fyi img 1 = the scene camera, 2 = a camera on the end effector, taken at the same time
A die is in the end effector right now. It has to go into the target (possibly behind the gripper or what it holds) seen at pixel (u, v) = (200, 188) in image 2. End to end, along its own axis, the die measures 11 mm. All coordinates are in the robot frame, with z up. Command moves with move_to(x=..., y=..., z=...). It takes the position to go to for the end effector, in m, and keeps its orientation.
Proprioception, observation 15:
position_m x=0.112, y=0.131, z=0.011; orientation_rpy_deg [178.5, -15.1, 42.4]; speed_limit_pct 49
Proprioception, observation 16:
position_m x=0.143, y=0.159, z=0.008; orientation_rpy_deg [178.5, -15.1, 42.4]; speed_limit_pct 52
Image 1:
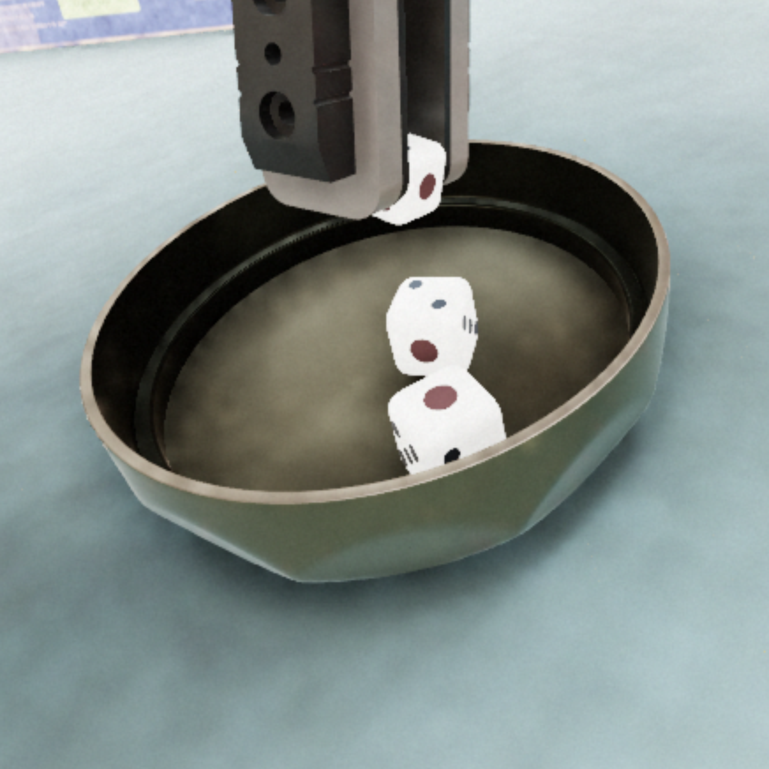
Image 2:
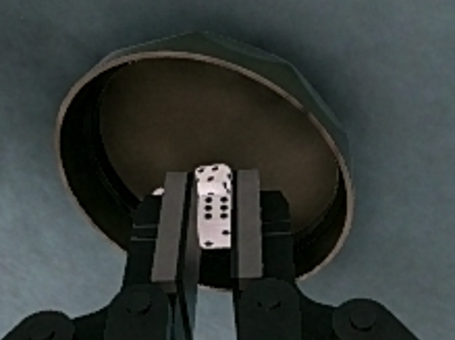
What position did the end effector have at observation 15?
x=0.112, y=0.131, z=0.011
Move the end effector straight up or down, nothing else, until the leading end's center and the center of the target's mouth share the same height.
move_to(x=0.143, y=0.159, z=0.003)
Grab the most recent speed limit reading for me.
52%
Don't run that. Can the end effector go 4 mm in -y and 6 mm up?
move_to(x=0.143, y=0.155, z=0.014)
